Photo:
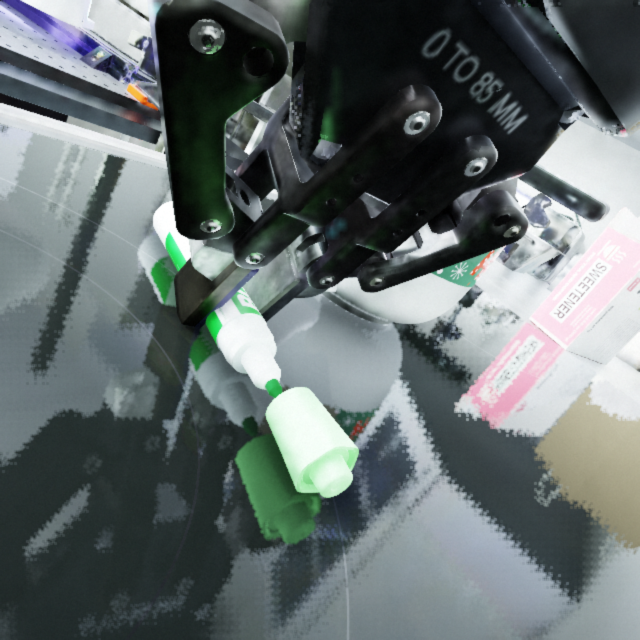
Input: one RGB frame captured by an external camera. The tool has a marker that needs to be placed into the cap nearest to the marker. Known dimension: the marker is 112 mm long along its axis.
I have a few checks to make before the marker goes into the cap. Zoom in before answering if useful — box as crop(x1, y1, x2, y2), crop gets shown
crop(230, 320, 350, 440)
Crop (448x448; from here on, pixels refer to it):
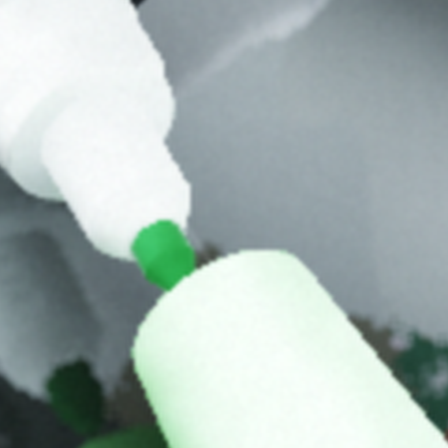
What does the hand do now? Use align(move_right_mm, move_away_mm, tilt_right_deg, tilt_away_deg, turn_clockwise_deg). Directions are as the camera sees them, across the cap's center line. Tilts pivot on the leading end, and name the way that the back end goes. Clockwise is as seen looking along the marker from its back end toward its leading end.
align(1.3, -0.9, 0, 1, 0)
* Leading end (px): [186, 291]
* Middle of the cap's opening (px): [223, 321]
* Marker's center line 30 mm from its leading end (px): [46, 55]
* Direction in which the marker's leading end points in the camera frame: [0.47, 0.60, -0.64]
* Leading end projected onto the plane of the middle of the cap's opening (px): [212, 336]
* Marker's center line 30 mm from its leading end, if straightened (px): [48, 57]
